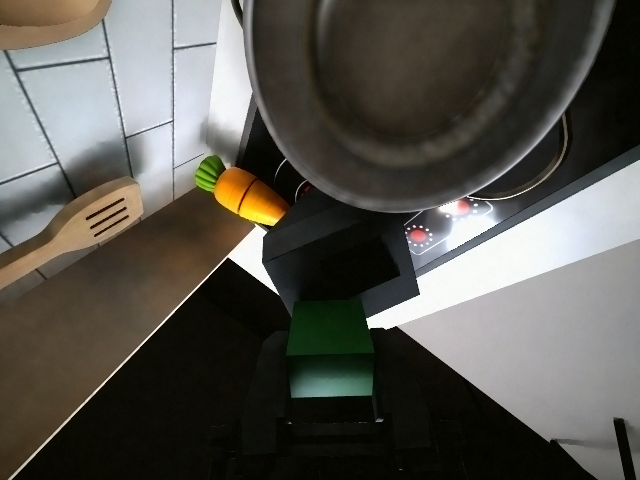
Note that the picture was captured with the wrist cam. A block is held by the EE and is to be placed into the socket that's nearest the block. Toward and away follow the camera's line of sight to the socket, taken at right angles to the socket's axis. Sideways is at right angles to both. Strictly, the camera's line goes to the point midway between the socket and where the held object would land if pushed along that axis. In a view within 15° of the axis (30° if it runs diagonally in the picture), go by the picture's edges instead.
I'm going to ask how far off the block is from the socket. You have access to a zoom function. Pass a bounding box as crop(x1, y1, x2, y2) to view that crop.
crop(210, 180, 460, 430)
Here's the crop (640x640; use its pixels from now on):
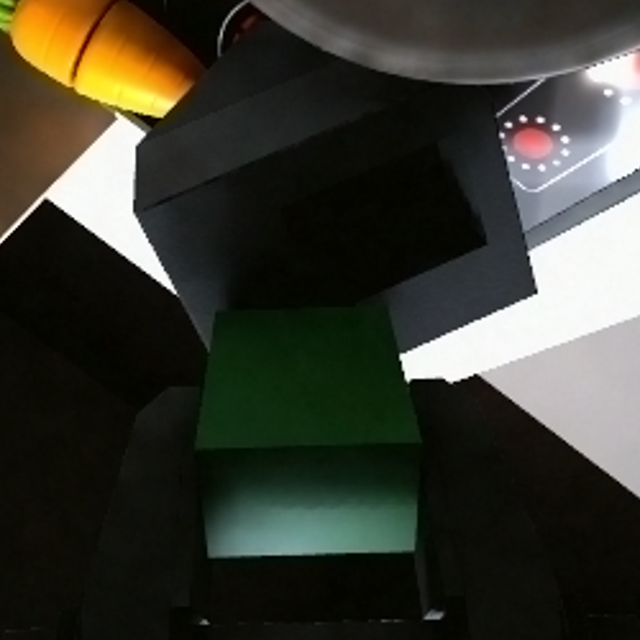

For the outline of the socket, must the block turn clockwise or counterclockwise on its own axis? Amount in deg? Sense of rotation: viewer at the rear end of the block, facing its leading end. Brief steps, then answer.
Across its leading end, its midline runs from (219, 358) to (385, 353)
Matched to the socket, that would run from (225, 379) to (382, 332)
So it's rolled about 18° clockwise
Answer: 18° counterclockwise

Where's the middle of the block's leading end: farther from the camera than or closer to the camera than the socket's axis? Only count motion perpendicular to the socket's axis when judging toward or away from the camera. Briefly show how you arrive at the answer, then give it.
Leading end at (302, 356), socket at (389, 227)
Gap along the axis ≈ 7.3 mm
Pushed straight in, it lands at (295, 336)
Its miss has a component of 52.8 px farther from the camera
Scale that way ≈ 3.57 px/mm
Offset = 52.8 / 3.57 = 14.8 mm
Answer: Farther

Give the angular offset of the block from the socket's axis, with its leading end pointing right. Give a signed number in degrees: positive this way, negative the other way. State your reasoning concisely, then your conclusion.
Leading end at (302, 356)
30 mm back along its center line: (308, 468)
If it were straight, that would be at (339, 462)
The difference has a component of 30.6 px left
At about 5.51 px/mm, that's 30.6 / 5.51 = 5.6 mm
Its rear end leans asin(5.6 / 30) = 11° that way, so its leading end points right
Answer: 11

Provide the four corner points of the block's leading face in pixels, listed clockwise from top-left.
(215, 310), (387, 304), (384, 398), (224, 403)

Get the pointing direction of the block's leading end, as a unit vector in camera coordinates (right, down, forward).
[0.00, -0.39, 0.92]
